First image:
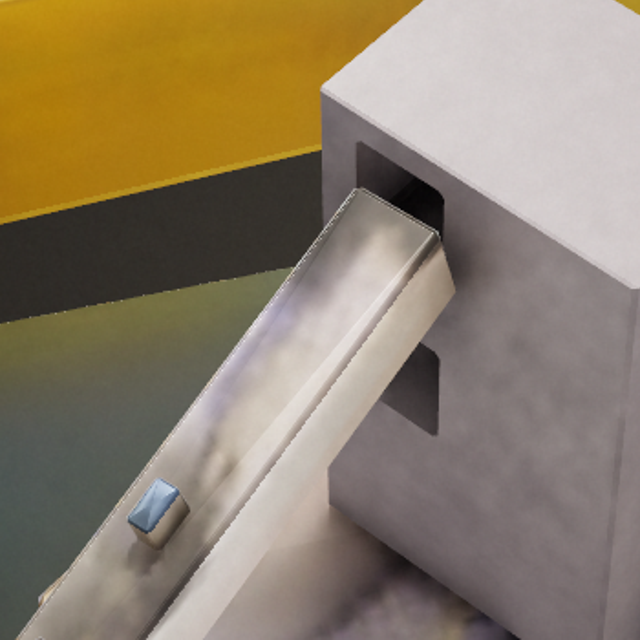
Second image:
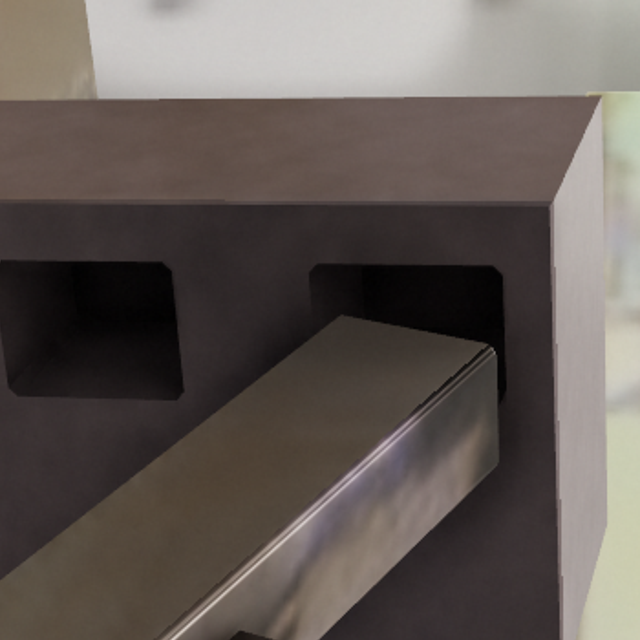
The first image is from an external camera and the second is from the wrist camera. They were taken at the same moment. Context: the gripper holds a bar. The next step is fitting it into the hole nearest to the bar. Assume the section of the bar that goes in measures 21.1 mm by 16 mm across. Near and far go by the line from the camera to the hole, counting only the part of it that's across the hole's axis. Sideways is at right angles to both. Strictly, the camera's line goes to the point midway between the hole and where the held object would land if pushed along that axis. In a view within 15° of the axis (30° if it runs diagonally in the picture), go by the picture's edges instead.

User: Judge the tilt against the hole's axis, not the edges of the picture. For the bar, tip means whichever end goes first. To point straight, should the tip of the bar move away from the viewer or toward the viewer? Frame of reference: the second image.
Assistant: away
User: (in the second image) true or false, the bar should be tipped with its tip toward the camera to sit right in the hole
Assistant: false
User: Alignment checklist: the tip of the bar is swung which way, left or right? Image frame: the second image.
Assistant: right
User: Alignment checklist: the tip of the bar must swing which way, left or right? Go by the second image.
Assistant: left
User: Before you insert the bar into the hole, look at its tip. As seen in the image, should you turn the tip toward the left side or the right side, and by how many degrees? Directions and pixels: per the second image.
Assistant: The left side, 13 degrees
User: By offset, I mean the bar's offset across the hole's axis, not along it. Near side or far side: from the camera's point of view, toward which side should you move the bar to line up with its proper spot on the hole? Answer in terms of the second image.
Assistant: Near side
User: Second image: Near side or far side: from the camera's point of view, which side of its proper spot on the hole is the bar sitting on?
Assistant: Far side
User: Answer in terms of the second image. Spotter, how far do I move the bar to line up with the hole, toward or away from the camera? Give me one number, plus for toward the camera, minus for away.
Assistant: +3.5 mm
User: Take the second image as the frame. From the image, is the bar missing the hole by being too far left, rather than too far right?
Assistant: No
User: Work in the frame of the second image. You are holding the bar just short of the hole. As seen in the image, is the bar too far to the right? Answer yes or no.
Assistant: Yes
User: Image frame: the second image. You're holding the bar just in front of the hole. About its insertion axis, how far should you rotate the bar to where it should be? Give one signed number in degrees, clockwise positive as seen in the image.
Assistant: -2°
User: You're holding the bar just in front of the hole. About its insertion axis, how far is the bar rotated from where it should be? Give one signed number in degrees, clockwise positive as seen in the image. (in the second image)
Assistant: +2°
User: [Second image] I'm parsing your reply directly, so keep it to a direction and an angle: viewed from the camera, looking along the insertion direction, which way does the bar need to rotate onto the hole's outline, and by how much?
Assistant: counterclockwise 2°
